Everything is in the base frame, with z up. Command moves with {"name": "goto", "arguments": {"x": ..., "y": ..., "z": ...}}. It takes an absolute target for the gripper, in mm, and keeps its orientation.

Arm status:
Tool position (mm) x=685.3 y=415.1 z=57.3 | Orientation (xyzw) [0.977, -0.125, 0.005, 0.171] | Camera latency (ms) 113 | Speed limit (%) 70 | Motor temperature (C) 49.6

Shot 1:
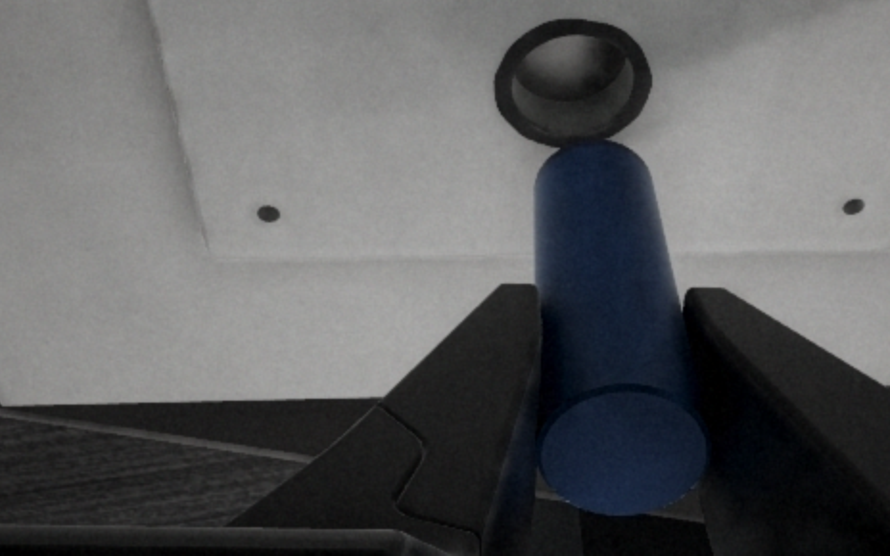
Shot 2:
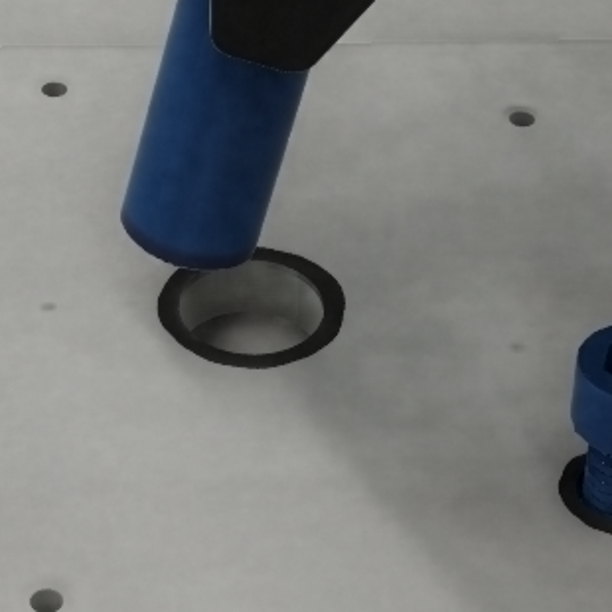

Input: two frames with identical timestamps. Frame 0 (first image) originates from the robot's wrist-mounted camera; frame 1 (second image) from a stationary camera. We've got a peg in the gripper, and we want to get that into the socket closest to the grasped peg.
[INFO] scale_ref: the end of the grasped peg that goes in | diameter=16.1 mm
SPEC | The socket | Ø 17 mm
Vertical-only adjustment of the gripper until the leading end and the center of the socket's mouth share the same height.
{"name": "goto", "arguments": {"x": 685.3, "y": 415.1, "z": 44.3}}
